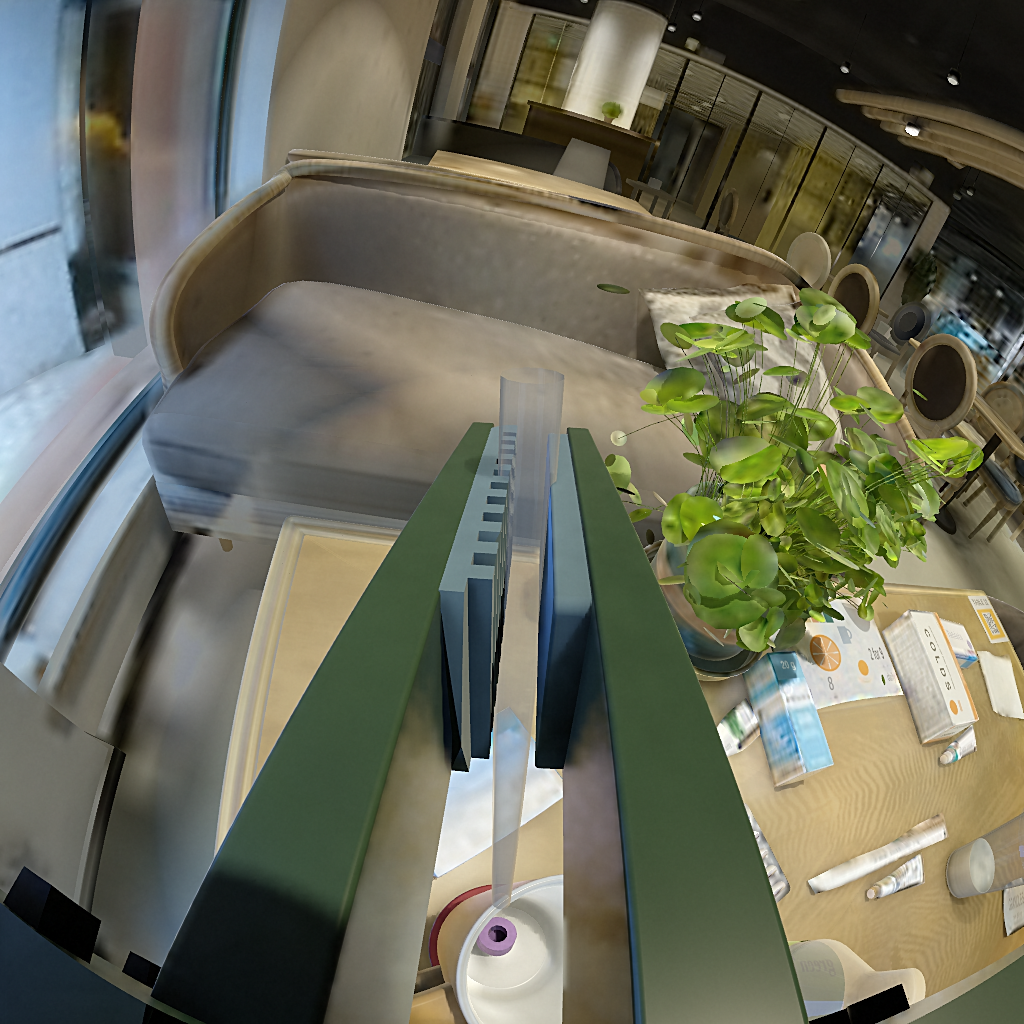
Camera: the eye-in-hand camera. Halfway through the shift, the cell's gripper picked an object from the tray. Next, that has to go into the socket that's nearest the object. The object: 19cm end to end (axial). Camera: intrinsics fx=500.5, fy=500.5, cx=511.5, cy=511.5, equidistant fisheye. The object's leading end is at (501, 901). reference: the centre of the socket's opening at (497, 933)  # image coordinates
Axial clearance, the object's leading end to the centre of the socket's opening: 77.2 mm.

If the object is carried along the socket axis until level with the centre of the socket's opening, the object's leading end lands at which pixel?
(498, 927)
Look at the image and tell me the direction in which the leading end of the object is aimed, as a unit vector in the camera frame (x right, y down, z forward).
[-0.03, 0.86, 0.51]
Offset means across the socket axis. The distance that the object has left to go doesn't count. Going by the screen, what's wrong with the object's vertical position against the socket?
It's high
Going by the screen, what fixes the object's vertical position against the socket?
Bring it lower
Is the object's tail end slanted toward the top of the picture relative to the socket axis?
yes
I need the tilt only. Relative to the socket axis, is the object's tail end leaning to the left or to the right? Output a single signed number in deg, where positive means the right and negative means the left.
0
